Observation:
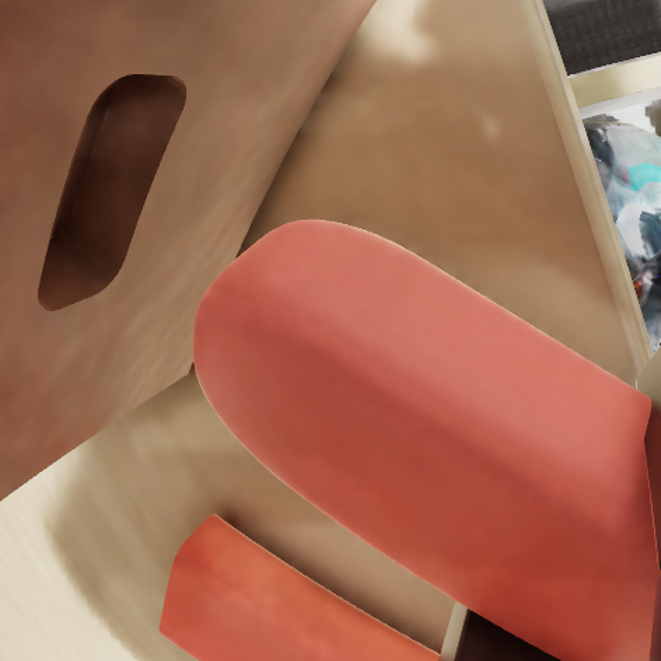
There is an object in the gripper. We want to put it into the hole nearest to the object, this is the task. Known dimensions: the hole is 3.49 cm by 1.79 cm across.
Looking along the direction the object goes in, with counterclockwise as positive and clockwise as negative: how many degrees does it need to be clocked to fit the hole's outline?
-23°
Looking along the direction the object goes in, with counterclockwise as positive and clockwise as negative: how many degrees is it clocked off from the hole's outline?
23°
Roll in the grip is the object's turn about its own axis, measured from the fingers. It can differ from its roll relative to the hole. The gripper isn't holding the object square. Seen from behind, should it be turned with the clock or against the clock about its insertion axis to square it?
It should be turned with the clock.
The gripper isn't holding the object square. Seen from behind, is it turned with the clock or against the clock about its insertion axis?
It's turned against the clock.
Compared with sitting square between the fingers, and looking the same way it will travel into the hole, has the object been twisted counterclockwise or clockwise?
counterclockwise
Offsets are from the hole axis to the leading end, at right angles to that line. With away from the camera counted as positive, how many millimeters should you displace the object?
2 mm
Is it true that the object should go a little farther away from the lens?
Yes
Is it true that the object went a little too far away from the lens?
No
